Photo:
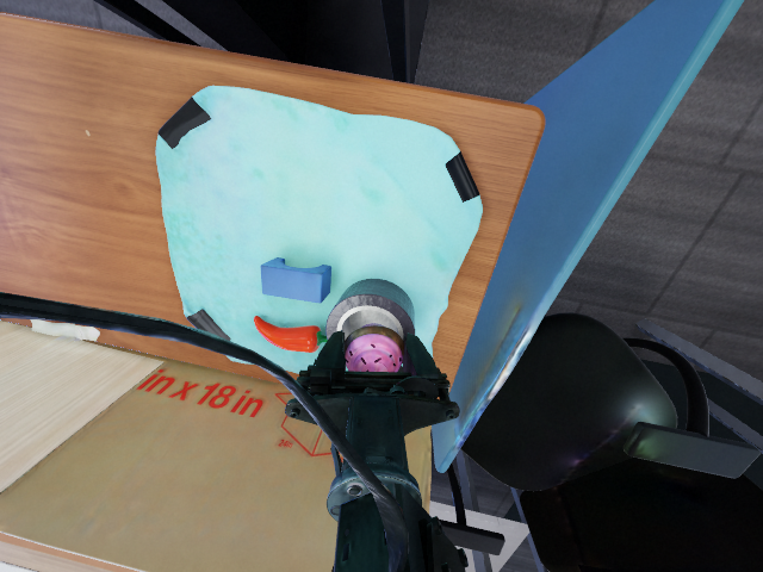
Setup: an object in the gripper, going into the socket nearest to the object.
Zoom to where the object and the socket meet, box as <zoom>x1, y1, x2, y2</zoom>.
<zoom>310, 290, 430, 410</zoom>
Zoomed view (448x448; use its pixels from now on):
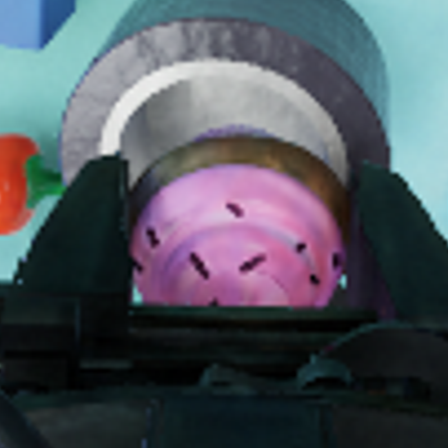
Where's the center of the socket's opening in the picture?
[222, 172]
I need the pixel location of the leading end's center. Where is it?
[235, 176]
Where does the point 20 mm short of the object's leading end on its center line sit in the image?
[236, 228]
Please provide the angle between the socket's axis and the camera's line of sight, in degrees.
35
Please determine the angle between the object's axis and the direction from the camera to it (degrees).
34
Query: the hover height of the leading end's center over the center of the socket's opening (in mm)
2.6
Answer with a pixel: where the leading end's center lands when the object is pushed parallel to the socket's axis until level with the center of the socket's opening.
[237, 170]
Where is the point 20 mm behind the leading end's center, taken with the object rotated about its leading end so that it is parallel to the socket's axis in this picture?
[222, 227]
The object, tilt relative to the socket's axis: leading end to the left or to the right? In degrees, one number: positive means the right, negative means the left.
-9
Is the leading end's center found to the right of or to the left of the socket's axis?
Right
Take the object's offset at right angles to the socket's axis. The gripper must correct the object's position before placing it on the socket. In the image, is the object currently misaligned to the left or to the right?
To the right
